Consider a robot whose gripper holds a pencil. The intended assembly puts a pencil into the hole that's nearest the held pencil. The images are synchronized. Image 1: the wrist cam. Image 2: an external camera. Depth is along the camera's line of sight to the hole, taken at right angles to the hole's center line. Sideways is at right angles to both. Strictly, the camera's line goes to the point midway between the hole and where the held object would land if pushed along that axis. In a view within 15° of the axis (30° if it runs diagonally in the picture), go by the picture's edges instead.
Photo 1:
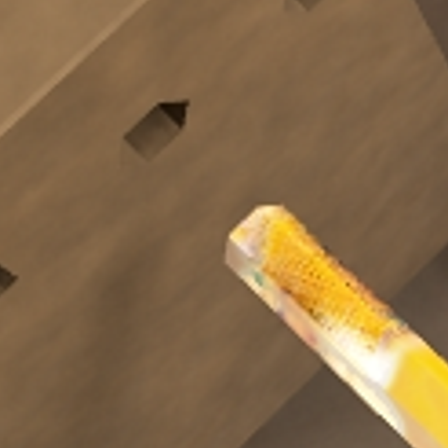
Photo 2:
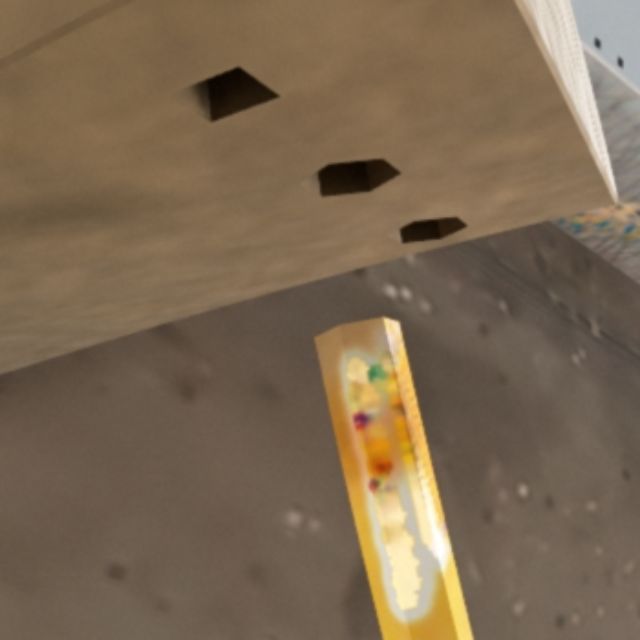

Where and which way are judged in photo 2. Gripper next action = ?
Swing the pencil's back end 3° left, pivoting on its leading end. Shift the pencil 1.6 mm right and 0.7 mm closer to the camera. Then push it straight in.
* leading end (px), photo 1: [252, 233]
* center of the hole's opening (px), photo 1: [153, 133]
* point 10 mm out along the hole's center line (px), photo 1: [217, 197]
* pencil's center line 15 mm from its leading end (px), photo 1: [350, 328]
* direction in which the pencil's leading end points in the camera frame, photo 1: [-0.72, -0.64, 0.26]
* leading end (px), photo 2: [357, 329]
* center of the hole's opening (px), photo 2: [350, 178]
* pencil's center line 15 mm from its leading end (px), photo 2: [392, 486]
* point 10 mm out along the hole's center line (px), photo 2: [365, 276]
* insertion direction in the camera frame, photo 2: [-0.18, -0.98, 0.10]
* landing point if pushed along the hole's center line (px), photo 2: [334, 183]
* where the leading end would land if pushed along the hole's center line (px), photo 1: [158, 138]
